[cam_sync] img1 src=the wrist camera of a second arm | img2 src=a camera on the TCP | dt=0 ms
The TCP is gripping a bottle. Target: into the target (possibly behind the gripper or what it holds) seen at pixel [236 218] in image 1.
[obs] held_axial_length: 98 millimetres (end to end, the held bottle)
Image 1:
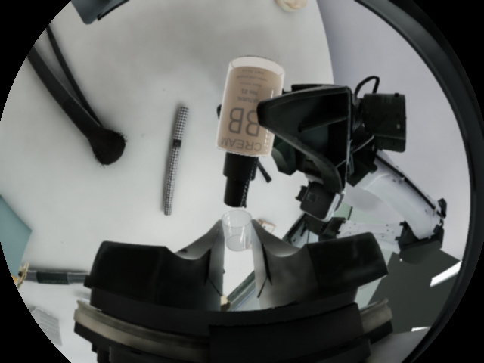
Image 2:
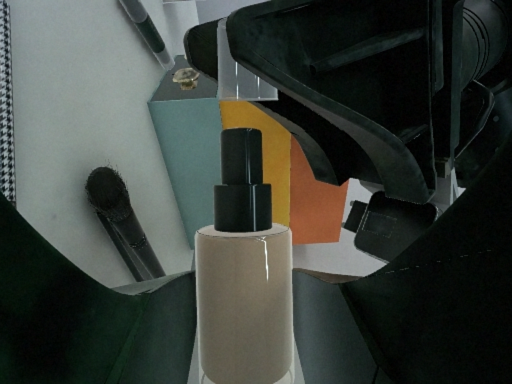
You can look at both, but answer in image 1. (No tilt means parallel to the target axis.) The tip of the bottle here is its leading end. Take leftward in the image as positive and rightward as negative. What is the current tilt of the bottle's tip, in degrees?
11.1°

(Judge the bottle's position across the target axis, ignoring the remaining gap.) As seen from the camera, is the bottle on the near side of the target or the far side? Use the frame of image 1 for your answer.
far

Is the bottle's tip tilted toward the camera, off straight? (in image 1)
Yes.

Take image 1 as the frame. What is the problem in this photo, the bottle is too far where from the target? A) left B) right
A
